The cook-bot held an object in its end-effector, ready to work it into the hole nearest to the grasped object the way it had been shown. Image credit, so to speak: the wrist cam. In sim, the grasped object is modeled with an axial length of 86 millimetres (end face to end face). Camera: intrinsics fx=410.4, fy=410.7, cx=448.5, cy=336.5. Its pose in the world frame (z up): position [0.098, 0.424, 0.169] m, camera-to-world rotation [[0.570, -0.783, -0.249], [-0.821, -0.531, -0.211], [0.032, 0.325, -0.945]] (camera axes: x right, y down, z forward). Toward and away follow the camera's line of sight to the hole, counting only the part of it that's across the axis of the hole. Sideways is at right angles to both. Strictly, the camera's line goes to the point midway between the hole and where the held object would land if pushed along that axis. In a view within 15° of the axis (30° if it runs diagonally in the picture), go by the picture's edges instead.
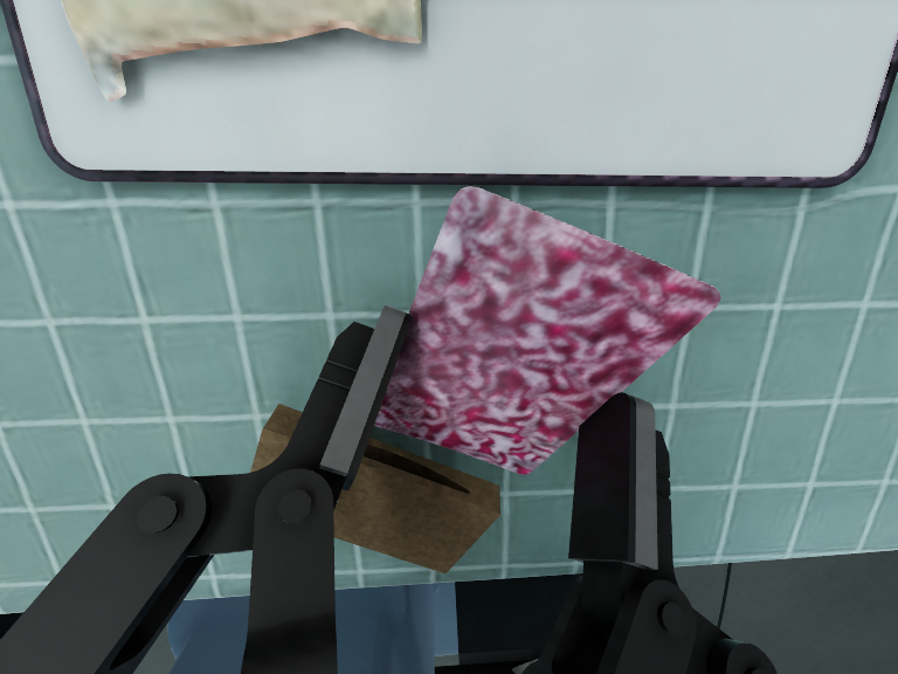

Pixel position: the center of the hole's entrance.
[390, 459]

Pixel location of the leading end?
[448, 449]

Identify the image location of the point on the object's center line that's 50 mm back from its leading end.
[515, 356]

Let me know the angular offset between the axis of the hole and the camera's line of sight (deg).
40°

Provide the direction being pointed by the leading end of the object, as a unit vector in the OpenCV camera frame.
[-0.33, 0.64, 0.69]

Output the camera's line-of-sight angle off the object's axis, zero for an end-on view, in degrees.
33°

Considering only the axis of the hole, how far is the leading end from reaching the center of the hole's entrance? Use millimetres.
14.9 mm

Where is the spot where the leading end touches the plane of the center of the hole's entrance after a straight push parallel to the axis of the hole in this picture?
[430, 475]

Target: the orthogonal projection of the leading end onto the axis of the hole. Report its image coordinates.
[406, 431]

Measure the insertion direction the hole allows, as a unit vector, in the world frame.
[-0.95, -0.16, -0.27]

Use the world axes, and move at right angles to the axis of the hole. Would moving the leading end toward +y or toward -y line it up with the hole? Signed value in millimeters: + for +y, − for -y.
15.0

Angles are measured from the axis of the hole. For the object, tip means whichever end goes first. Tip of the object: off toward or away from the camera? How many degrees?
Away, 12°

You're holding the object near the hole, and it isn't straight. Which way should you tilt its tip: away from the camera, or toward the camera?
toward

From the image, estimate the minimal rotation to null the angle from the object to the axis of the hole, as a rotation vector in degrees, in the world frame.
[-1, 12, -4]

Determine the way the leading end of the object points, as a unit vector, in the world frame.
[-0.86, -0.22, -0.45]
